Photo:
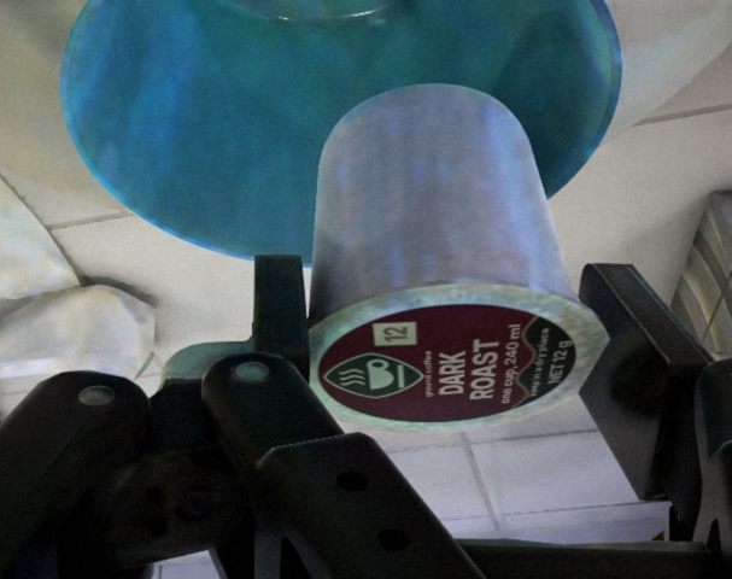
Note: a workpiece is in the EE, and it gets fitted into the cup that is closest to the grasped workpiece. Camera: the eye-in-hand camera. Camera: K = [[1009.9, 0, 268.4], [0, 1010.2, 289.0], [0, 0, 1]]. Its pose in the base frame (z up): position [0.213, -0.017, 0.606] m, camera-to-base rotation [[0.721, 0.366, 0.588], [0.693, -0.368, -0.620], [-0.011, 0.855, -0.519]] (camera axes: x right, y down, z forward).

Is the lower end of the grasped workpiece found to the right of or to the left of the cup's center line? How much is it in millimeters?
14.9 mm right
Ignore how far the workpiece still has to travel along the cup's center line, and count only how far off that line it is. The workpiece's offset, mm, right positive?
14.9 mm
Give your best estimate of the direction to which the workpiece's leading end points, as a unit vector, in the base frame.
[0.00, -0.02, -1.00]
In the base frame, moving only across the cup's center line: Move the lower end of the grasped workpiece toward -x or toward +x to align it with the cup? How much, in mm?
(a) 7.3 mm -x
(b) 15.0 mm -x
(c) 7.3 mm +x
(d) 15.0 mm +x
b
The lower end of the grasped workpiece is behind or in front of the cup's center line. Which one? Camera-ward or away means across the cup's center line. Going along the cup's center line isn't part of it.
behind
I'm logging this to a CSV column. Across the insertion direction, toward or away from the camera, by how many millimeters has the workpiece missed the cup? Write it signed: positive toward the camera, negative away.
-7.3
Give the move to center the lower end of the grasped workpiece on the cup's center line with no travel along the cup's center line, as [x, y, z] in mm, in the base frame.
[-15.0, -7.1, 0.0]
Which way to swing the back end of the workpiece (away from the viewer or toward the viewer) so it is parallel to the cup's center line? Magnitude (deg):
1 deg away
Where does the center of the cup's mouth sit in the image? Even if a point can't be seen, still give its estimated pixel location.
[336, 122]
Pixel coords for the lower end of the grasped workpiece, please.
[421, 145]
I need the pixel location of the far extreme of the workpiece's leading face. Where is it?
[421, 203]
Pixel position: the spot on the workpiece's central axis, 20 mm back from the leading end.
[430, 235]
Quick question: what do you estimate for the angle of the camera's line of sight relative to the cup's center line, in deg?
49
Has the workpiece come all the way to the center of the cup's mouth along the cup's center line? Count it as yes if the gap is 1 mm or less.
yes
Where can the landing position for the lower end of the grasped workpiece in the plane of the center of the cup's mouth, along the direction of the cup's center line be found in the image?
[420, 142]
